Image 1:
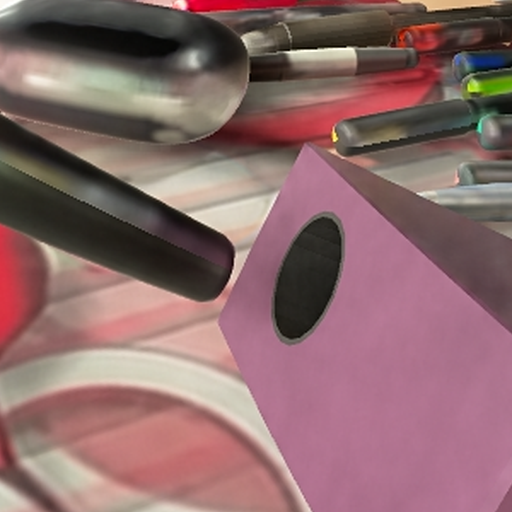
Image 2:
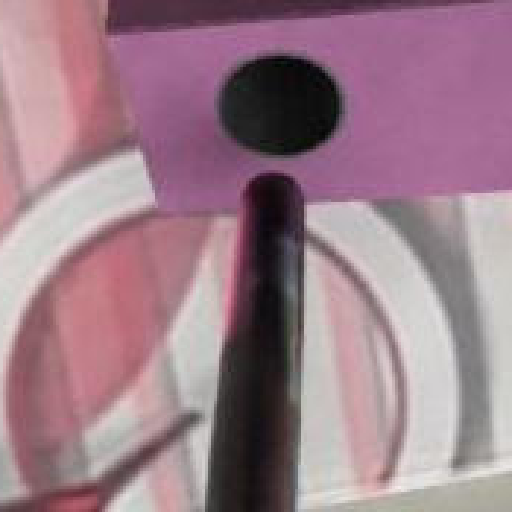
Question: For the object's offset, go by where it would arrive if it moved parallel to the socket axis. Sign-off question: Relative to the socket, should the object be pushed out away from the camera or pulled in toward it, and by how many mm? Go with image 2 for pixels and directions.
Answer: In toward the camera, 3.0 mm
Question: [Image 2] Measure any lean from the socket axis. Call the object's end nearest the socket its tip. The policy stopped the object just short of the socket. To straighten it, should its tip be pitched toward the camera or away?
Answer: Its tip should be pitched toward the camera.
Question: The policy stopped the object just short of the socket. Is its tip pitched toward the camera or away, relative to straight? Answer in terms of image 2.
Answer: Its tip is pitched away from the camera.
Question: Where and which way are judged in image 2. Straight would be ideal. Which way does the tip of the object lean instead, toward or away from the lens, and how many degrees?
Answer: Away from the lens, 3.0°
